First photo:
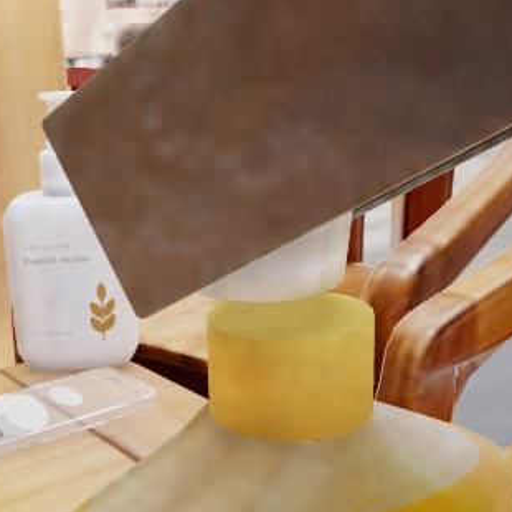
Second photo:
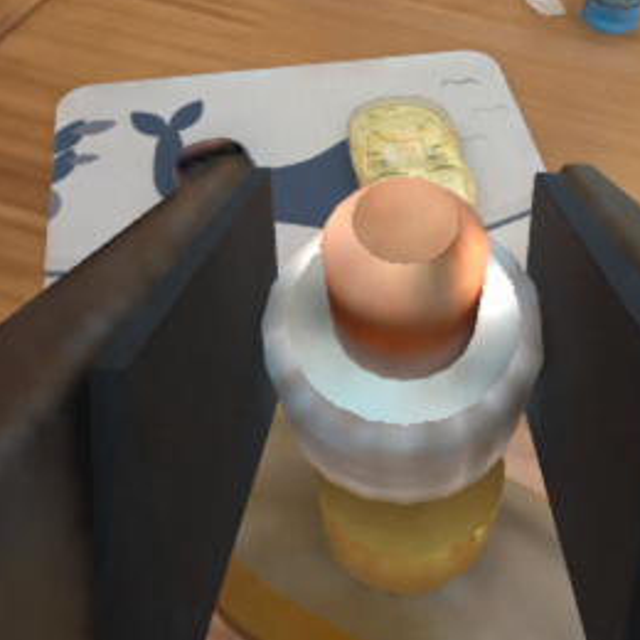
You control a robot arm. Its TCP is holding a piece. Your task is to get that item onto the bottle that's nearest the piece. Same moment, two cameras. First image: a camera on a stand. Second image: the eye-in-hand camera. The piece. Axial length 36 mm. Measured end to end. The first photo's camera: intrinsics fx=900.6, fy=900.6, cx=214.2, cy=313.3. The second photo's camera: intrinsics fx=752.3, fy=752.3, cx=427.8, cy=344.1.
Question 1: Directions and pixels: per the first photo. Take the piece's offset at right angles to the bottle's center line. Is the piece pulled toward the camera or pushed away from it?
pushed

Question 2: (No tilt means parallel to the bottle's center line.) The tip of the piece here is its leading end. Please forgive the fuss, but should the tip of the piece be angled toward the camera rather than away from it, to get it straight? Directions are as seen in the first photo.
Yes

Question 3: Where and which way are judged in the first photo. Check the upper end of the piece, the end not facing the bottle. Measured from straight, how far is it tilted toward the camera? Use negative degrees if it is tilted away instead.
5°

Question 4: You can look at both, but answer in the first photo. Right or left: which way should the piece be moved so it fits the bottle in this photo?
right

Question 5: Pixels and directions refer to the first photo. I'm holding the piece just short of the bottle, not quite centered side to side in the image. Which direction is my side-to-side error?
Leftward.

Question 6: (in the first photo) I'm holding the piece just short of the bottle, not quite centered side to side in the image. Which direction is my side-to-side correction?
Rightward.

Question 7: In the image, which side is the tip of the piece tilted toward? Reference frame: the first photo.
Left
